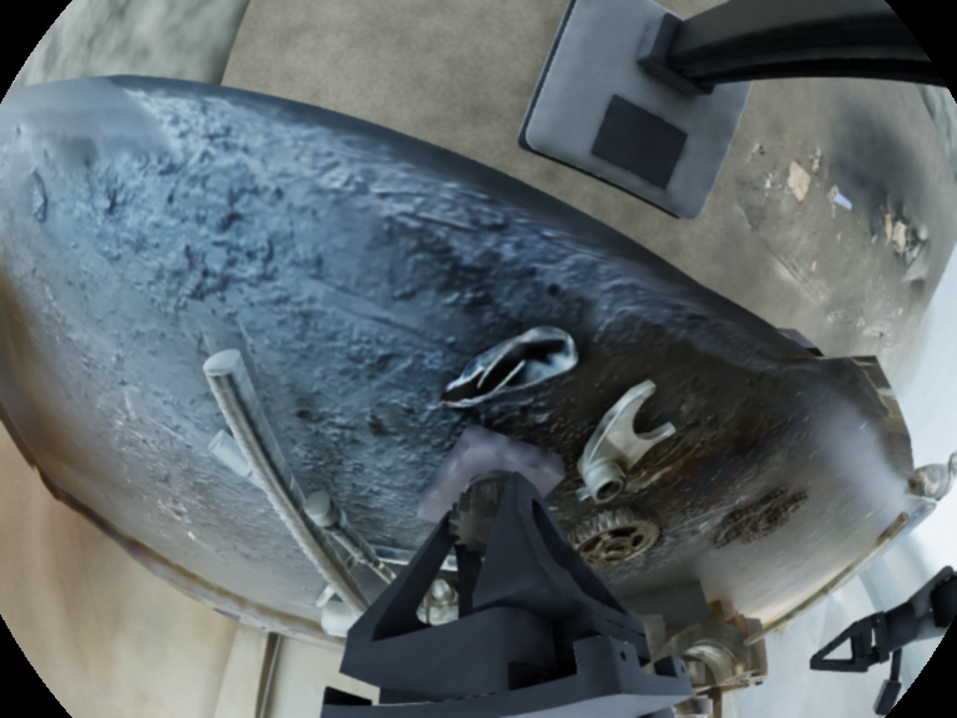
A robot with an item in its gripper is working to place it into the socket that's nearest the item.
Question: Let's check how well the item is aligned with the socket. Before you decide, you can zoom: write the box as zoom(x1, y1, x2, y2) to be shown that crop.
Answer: zoom(410, 400, 560, 550)
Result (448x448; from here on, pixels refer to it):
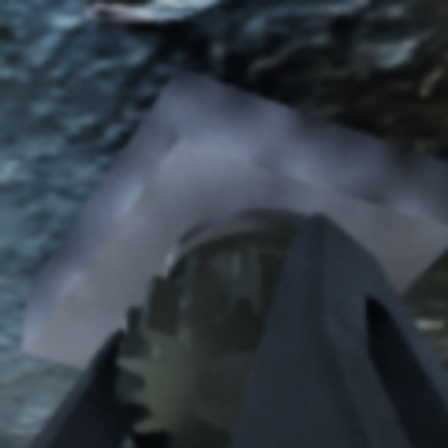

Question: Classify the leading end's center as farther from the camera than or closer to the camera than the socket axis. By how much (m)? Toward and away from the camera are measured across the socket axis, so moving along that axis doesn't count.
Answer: Closer, 0.0068 m

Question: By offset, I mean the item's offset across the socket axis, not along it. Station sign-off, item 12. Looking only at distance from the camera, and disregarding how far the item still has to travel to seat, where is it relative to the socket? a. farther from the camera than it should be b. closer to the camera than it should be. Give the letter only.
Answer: b

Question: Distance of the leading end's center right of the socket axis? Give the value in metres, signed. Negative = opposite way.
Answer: -0.0004

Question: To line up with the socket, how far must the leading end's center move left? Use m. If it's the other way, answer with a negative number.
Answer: -0.0004

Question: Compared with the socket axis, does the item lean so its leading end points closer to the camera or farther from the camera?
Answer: Farther

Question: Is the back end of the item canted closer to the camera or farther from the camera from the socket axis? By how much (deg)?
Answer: Closer, 11°

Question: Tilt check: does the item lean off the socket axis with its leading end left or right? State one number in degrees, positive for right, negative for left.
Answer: 4

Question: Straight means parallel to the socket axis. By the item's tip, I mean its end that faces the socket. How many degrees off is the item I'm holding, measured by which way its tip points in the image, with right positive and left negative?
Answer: 4°
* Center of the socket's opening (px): [260, 268]
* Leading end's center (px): [259, 292]
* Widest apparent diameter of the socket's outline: 187 px
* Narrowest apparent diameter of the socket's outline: 111 px
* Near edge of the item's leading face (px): [257, 218]
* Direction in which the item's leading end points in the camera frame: [0.08, -0.37, 0.93]
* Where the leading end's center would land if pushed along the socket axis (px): [257, 243]
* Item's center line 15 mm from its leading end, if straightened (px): [263, 373]
